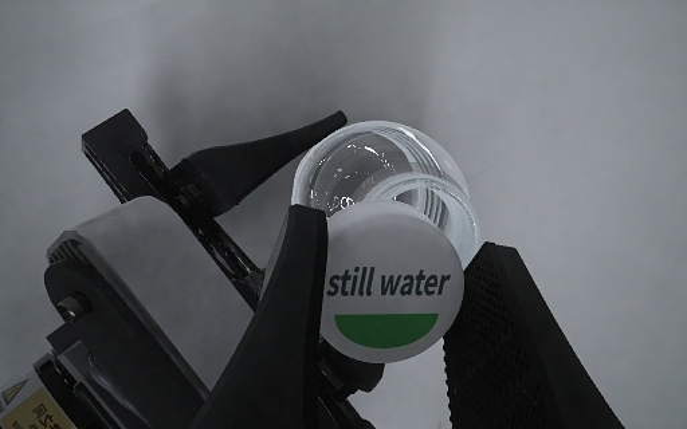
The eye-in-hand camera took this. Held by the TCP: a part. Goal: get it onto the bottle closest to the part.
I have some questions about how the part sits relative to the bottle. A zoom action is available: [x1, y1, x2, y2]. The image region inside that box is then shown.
[180, 39, 570, 429]
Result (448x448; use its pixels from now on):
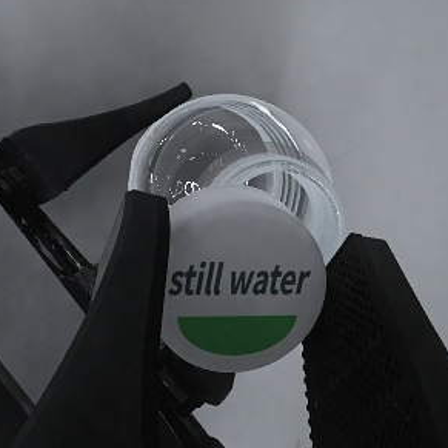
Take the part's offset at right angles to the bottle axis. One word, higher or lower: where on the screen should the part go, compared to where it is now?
higher
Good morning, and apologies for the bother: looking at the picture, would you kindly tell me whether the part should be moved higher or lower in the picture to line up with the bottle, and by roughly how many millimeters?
Higher, by 6 mm
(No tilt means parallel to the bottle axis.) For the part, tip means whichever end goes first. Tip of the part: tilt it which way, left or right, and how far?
5° to the right
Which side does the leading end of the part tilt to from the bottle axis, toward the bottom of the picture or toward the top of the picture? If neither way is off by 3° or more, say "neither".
up
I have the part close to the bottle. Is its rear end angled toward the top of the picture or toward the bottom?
Bottom
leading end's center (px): (225, 267)
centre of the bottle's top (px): (279, 228)
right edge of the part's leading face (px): (307, 263)
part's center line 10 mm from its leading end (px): (237, 287)
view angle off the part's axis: 23°
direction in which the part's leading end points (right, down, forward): [-0.15, -0.25, 0.96]
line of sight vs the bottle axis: 14°
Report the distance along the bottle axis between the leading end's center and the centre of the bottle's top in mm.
Unclear from nearly end-on: about 0 to 8 mm. A side view would help.
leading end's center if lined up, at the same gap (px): (283, 231)
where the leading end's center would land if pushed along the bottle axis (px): (223, 263)
